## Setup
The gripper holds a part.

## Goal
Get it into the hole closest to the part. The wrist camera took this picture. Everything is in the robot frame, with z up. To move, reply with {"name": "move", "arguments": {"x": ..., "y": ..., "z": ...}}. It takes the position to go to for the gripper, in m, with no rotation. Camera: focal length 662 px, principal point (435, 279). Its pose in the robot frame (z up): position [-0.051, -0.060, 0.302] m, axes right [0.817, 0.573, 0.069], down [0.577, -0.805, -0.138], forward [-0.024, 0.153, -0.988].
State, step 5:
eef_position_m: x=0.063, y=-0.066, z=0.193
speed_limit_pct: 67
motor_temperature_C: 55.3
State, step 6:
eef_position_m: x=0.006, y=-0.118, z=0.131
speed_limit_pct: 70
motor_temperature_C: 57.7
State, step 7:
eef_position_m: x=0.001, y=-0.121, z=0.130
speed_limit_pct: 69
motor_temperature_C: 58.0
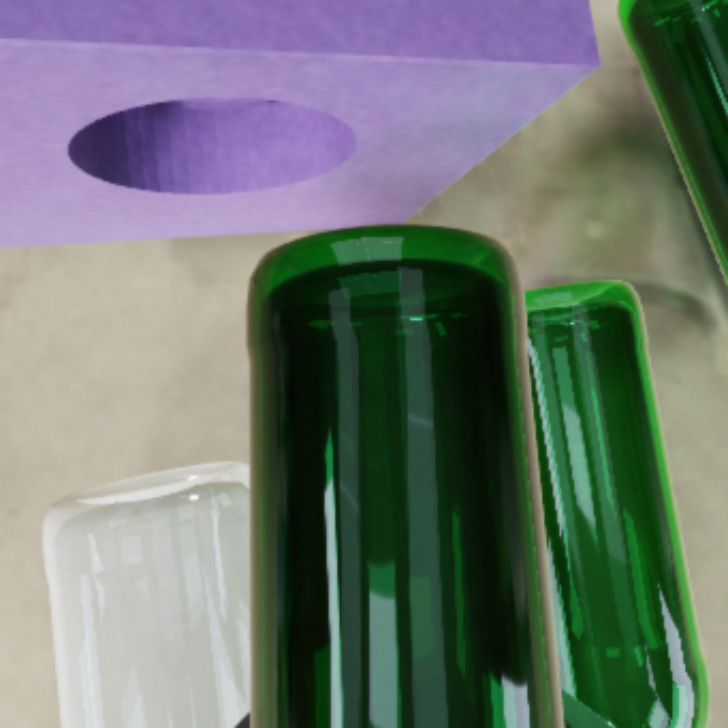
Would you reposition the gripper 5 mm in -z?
{"name": "move", "arguments": {"x": 0.001, "y": -0.121, "z": 0.125}}
